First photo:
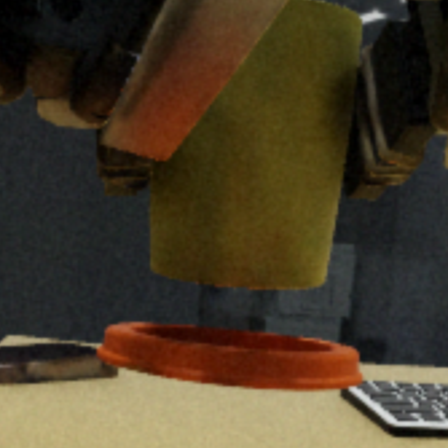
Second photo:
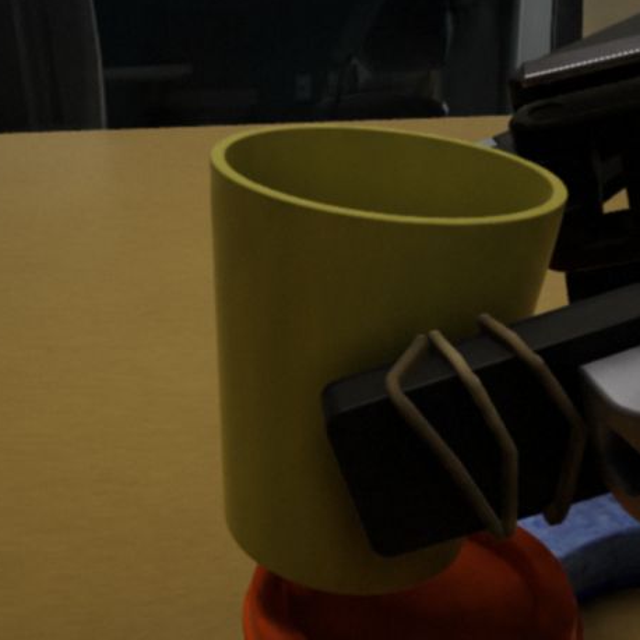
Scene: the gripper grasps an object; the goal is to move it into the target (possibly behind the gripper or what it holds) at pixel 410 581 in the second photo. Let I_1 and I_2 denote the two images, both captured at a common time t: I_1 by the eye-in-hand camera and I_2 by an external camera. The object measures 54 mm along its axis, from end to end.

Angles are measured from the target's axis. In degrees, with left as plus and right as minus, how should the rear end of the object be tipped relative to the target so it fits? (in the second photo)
+6.3°
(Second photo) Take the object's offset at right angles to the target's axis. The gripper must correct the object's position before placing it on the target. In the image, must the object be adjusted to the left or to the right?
To the right
